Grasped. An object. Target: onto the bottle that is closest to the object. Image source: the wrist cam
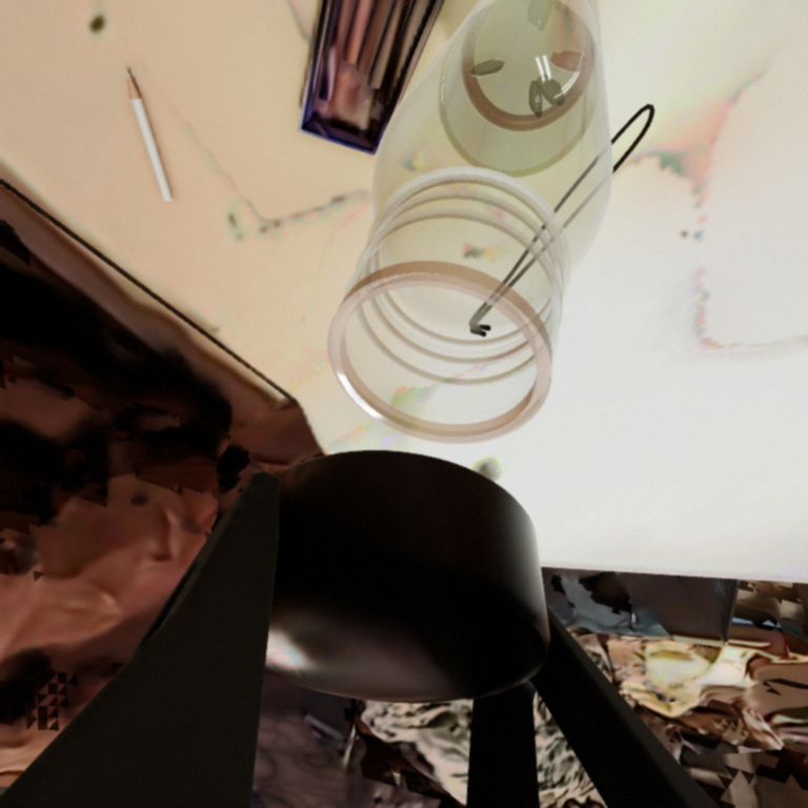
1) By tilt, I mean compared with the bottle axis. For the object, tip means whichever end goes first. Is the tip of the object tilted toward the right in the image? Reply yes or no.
no
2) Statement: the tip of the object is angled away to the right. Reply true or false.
false
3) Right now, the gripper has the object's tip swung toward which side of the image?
Left
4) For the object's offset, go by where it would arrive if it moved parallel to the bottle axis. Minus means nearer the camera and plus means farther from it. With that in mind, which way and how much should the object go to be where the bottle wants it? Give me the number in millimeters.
-16.9 mm
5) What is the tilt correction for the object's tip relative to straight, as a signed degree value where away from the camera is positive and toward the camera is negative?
-5.8°
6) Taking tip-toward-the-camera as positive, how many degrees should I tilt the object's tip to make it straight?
5.8 degrees
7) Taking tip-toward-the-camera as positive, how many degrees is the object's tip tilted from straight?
-5.8 degrees
